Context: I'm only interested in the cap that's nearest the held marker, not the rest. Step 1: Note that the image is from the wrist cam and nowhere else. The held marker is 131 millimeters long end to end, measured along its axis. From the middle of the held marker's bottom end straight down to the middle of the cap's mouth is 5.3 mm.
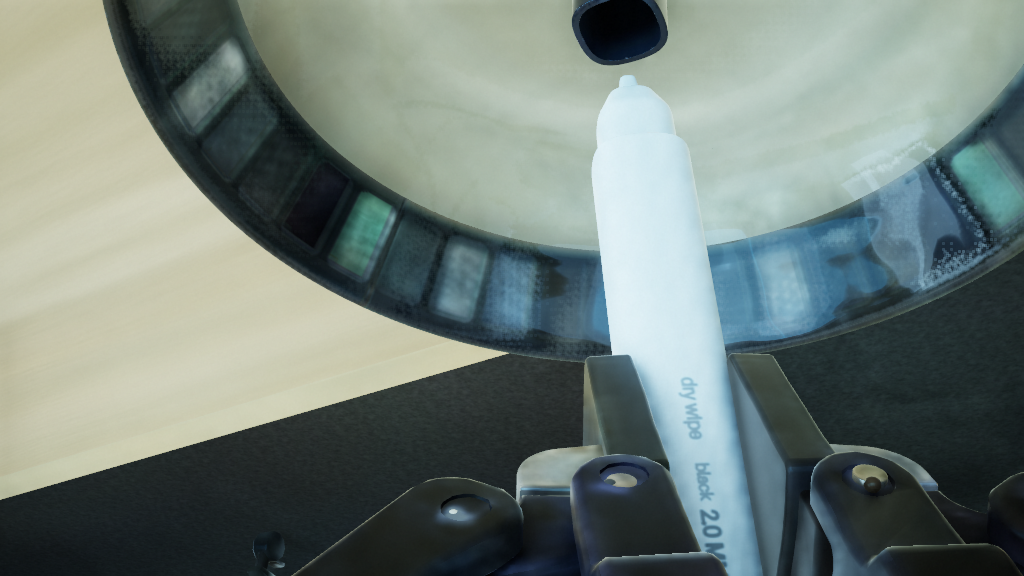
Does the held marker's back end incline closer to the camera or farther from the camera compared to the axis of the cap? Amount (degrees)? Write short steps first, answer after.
Leading end at (627, 78)
50 mm back along its center line: (655, 271)
If it were straight, that would be at (631, 279)
The difference has a component of 6.9 px closer to the camera
At about 3.45 px/mm, that's 6.9 / 3.45 = 2.0 mm
Its back end leans asin(2.0 / 50) = 2° that way, so its leading end points farther from the camera
Final answer: Closer, 2°
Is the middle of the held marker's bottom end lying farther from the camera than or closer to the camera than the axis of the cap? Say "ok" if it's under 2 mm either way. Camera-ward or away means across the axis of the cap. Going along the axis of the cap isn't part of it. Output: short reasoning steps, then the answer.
Leading end at (627, 78), cap at (620, 29)
Gap along the axis ≈ 5.3 mm
Pushed straight in, it lands at (626, 60)
Its miss has a component of 31.5 px farther from the camera
Scale that way ≈ 3.82 px/mm
Offset = 31.5 / 3.82 = 8.2 mm
Final answer: Farther
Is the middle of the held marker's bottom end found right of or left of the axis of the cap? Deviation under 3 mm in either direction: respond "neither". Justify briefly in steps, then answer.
Leading end at (627, 78), cap at (620, 29)
Gap along the axis ≈ 5.3 mm
Pushed straight in, it lands at (626, 60)
Its miss has a component of 6.2 px right
Scale that way ≈ 5.02 px/mm
Offset = 6.2 / 5.02 = 1.2 mm
Final answer: neither
